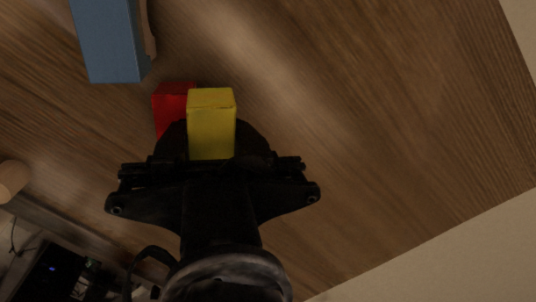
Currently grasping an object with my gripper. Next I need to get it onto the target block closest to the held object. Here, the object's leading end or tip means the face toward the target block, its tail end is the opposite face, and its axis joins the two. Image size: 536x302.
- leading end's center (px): (210, 126)
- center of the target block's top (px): (175, 131)
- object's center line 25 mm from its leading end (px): (211, 146)
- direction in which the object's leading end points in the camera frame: [-0.07, -0.53, 0.84]
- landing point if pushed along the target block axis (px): (210, 121)
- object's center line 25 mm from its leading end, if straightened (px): (209, 144)
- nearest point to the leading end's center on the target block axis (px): (173, 136)

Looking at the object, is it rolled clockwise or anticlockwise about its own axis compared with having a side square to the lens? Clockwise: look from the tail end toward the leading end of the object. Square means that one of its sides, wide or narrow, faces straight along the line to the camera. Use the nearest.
clockwise

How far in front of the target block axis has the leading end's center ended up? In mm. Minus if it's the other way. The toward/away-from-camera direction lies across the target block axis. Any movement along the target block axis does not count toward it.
14

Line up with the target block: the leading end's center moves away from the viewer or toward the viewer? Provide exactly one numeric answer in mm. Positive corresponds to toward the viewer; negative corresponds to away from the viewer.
-14

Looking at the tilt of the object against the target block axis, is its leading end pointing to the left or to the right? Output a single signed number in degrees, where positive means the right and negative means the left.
-4

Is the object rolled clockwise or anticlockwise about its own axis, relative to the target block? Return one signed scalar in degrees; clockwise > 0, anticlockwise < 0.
1

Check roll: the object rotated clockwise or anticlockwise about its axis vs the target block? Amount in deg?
clockwise, 1 degree
